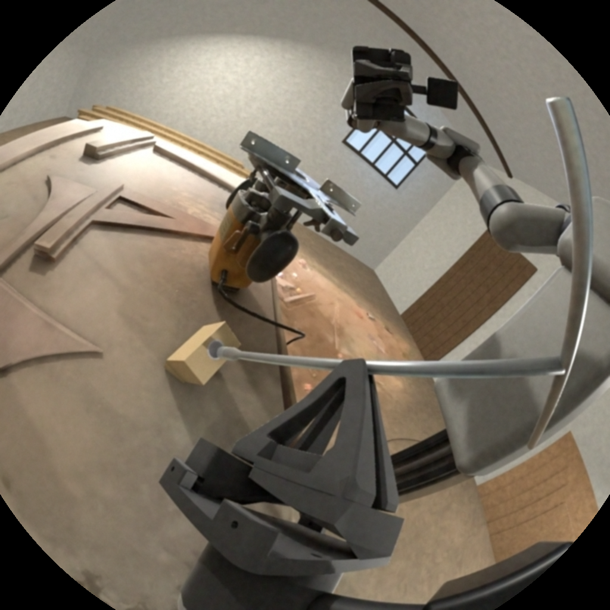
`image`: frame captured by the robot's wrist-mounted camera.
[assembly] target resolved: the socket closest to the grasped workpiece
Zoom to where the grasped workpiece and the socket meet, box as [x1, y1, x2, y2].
[180, 300, 280, 400]
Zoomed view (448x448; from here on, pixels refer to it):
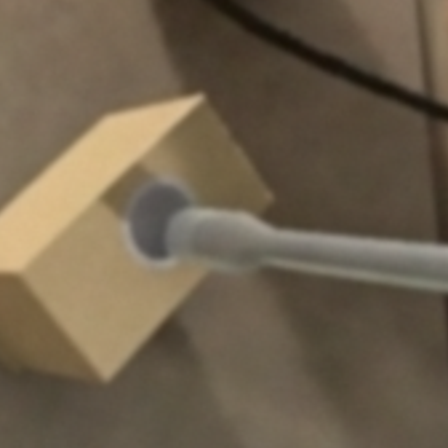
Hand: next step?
Swing the grasped workpiece's tail end 3.1° toward the top of the picture and 8.7° away from the viewer, pivoting on its leading end. Shift the grasped workpiece 3.9 mm toward the top of the picture and 6.5 mm toward the viewer. Then slide it straight in.
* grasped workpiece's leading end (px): (188, 235)
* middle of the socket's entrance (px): (161, 221)
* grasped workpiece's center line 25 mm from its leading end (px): (229, 239)
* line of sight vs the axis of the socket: 31.2°
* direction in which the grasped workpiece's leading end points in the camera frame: [-0.68, 0.13, 0.72]
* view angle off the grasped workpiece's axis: 24.0°
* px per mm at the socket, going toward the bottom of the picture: 3.8
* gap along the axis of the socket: 2.3 mm
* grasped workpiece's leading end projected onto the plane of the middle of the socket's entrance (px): (183, 235)
